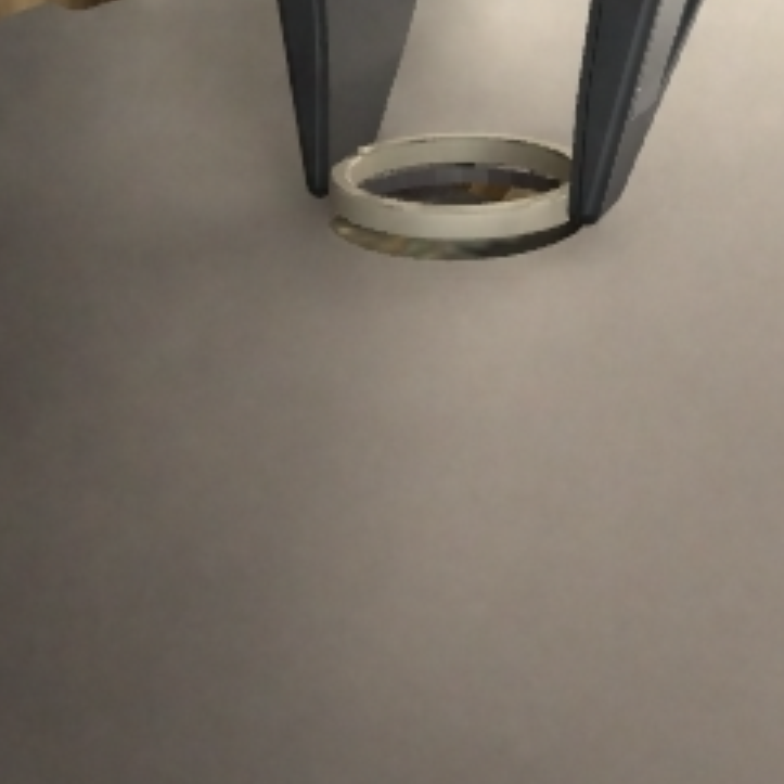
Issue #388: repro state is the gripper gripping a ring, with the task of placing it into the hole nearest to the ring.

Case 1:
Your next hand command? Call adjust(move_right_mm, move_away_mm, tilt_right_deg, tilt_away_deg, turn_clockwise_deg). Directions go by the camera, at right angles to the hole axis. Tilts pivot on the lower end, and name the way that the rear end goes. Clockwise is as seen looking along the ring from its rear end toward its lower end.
adjust(-0.2, -0.2, -1, -2, 0)
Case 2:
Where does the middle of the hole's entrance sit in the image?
[455, 210]
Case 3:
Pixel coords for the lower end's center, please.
[457, 195]
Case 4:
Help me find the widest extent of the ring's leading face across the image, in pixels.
264
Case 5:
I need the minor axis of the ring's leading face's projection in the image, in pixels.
83
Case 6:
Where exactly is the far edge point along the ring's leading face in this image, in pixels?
[458, 157]
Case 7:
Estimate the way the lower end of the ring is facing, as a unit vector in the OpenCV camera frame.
[0.09, 0.90, 0.42]
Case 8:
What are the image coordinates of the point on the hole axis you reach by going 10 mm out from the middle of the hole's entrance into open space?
[456, 130]
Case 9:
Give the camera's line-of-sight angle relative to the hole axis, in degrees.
69
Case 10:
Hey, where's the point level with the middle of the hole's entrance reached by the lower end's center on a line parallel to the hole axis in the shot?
[457, 209]
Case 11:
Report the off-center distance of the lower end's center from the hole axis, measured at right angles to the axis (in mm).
0
